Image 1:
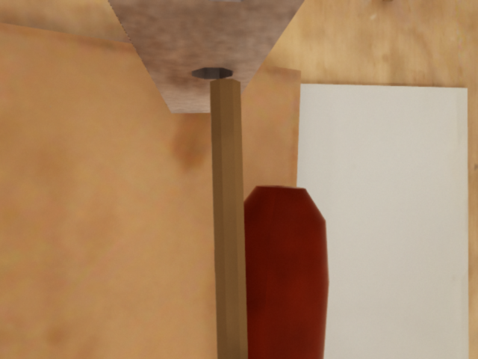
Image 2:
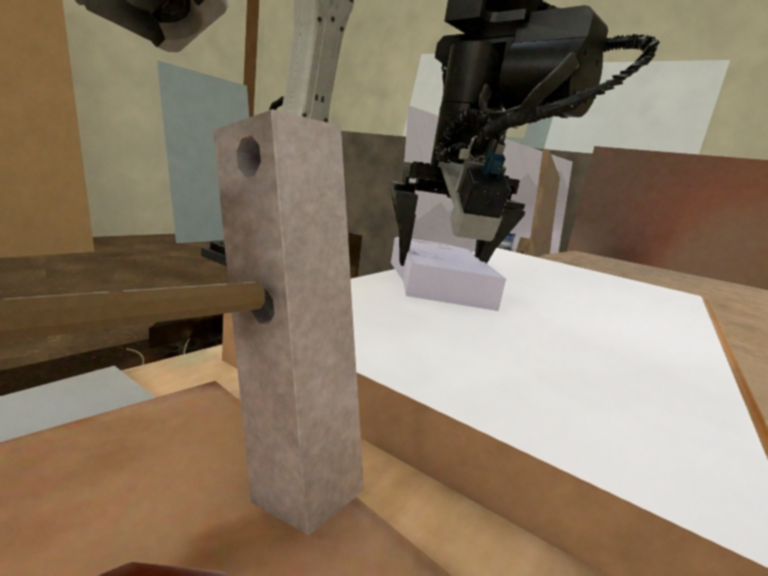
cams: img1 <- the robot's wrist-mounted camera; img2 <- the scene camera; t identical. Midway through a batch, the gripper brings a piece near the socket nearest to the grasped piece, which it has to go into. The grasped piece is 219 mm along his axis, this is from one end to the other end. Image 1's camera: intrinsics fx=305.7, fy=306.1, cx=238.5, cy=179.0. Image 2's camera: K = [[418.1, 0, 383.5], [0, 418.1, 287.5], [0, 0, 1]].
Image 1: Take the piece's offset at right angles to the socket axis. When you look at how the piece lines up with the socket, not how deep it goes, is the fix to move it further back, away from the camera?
Yes
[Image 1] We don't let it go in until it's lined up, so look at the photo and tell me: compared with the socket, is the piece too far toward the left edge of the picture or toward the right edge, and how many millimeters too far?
Toward the right edge, 3.4 mm
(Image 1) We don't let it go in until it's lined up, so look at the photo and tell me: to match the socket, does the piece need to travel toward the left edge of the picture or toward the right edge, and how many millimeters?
Toward the left edge, 3.4 mm
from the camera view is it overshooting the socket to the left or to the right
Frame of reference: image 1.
to the right
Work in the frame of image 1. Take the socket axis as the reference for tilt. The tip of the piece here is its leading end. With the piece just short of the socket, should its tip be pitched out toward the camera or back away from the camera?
Out toward the camera
